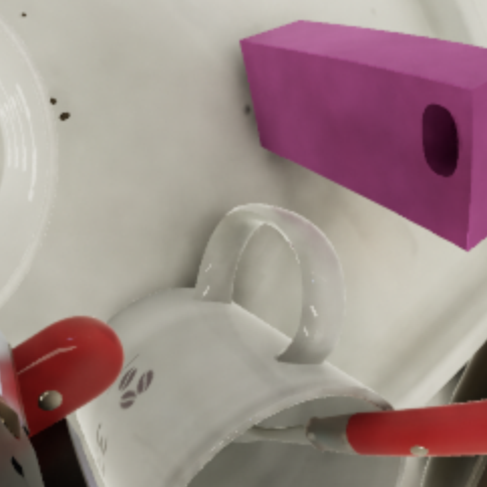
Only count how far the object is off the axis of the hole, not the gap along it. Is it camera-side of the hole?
No.
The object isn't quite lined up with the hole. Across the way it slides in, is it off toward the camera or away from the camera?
away
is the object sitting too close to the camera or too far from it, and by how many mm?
too far from the camera, 3.2 mm
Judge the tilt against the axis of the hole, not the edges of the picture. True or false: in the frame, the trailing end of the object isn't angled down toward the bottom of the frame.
False
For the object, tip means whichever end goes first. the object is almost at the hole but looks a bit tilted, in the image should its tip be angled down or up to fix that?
its tip should be angled down.
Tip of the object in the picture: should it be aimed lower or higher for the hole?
lower
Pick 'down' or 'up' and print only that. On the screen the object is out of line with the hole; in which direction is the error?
down
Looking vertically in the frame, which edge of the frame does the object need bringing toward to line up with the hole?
The top edge
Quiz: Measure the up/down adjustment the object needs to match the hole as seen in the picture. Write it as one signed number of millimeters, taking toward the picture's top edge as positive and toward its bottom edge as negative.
+4.6 mm
